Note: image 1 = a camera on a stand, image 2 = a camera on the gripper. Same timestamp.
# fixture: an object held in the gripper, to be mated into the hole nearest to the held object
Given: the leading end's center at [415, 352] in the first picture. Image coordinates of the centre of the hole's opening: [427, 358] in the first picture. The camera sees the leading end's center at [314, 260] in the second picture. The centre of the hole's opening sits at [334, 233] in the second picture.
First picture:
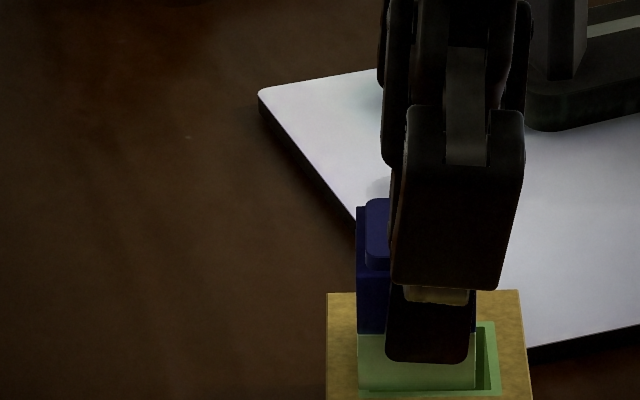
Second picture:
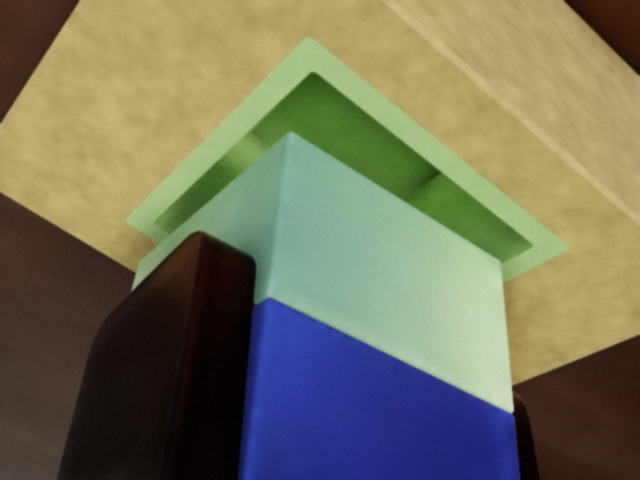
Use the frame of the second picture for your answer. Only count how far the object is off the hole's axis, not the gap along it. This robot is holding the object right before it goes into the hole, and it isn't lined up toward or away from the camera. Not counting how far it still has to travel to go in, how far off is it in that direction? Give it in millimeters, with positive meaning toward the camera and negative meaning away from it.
-3.0 mm
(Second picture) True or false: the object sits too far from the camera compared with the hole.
True
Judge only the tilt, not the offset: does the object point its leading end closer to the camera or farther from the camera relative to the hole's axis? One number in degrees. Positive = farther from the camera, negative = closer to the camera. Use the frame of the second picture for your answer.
-4
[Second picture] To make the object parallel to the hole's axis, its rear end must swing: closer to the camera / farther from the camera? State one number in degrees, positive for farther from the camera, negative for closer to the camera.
-4
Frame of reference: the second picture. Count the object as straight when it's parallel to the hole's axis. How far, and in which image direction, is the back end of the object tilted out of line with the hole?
7° to the right
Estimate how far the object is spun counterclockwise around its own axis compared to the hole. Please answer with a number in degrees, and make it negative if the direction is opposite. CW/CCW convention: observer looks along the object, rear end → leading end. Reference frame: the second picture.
-1
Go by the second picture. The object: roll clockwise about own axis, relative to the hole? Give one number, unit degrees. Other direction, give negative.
1
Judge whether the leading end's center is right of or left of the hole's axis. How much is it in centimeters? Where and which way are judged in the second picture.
Left, 0.16 cm
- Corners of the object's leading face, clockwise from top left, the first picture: [358, 317], [471, 315], [475, 389], [358, 390]
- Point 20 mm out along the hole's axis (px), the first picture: [427, 296]
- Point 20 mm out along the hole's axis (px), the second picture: [302, 373]
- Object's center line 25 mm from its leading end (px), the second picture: [296, 458]
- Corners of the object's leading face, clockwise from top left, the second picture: [138, 260], [290, 128], [502, 260], [331, 350]
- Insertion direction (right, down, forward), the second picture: [0.18, -0.73, 0.66]
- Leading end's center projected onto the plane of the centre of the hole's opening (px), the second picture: [318, 246]
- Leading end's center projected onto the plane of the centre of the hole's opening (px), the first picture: [415, 359]
